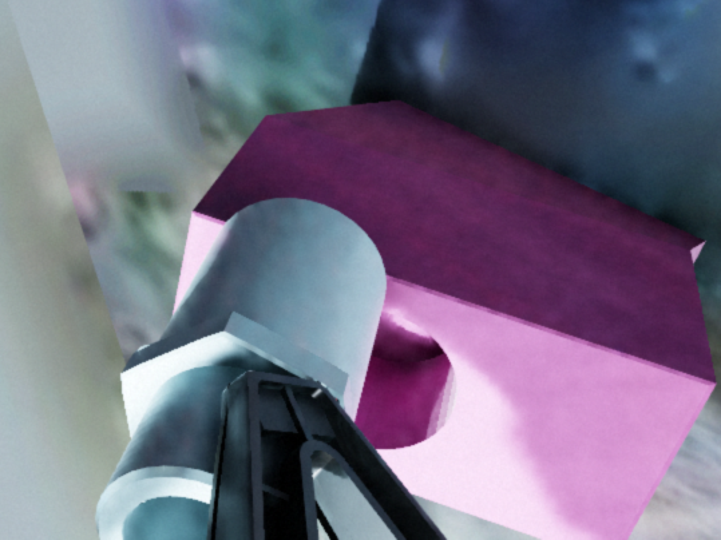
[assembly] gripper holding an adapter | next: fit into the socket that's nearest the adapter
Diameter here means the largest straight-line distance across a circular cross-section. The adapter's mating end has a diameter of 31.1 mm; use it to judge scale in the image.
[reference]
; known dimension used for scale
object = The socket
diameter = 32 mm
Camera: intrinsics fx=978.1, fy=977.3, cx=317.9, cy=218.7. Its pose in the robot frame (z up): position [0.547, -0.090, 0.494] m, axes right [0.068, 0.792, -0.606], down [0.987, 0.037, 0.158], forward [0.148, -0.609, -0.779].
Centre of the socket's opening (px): (371, 382)
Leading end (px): (298, 274)
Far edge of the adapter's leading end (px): (275, 339)
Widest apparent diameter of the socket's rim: 172 px
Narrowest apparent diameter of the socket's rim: 135 px
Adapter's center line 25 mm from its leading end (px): (262, 364)
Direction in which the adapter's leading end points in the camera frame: [0.20, -0.50, 0.84]
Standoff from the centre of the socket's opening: 4.6 mm
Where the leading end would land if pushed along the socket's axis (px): (304, 261)

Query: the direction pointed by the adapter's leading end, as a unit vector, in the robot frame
[-0.35, -0.38, -0.86]

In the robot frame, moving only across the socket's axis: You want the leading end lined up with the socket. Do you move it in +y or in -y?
+y

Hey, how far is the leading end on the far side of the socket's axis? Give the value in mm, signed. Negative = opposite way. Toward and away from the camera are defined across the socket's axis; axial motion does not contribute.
-19.5

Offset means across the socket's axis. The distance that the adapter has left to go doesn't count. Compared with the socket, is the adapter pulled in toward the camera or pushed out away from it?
Pulled in

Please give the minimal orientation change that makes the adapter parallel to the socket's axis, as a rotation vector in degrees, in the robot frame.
[2, -3, 1]

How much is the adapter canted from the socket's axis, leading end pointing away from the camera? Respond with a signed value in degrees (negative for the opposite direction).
-2

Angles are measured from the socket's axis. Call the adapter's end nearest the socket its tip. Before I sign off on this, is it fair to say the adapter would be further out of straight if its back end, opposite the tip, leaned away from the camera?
Yes

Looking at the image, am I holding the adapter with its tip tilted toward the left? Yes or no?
Yes

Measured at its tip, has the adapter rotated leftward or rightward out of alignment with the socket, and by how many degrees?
Leftward, 3°

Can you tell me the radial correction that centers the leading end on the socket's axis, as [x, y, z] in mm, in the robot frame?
[24.7, 5.3, -10.7]
